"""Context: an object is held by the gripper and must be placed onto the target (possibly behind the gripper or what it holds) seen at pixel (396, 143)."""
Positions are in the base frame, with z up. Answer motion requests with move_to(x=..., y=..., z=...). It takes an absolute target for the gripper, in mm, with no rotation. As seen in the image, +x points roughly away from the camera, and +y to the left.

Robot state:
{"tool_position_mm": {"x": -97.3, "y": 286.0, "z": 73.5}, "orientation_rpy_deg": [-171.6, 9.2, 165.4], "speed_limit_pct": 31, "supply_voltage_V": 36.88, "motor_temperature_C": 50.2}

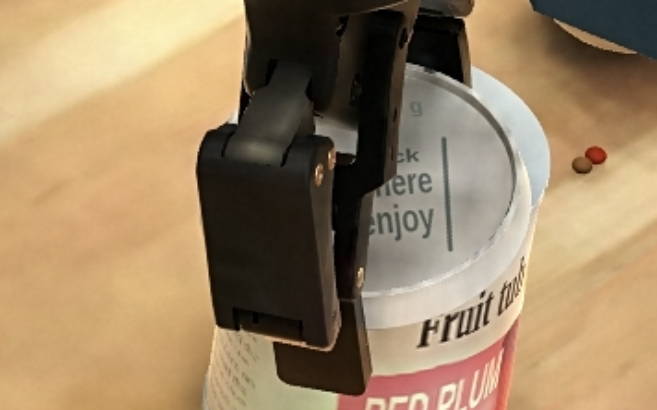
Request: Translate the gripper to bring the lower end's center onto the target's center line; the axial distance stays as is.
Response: move_to(x=-66.1, y=278.2, z=73.5)
